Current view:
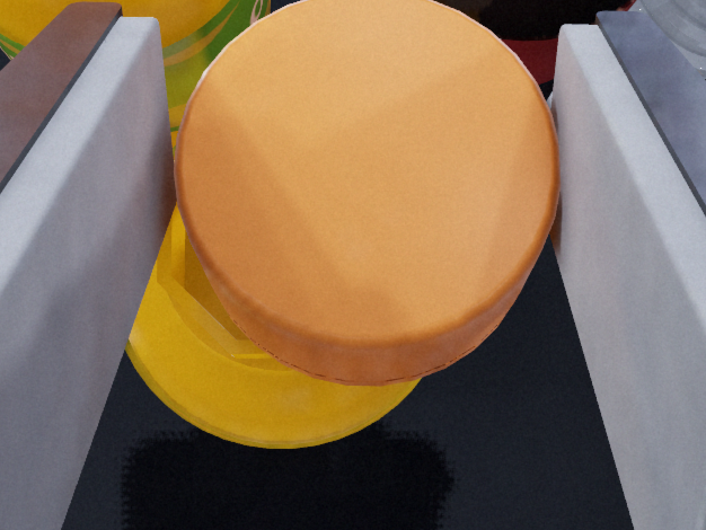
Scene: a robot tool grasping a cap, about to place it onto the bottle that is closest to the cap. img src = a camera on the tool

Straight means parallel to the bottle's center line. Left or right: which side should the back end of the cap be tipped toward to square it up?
Right
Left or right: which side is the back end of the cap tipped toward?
Left
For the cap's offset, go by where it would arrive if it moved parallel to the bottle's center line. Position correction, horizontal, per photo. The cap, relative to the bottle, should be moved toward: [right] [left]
Left
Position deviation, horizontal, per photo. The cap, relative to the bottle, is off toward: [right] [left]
Right
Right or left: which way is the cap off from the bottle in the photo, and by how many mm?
Right, 8.4 mm
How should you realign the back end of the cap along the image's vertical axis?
Tilt it down
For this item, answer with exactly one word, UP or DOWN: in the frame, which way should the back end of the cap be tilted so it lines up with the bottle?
DOWN
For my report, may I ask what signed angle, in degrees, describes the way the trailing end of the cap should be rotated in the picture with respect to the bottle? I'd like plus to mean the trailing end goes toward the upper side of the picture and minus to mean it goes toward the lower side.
-9°
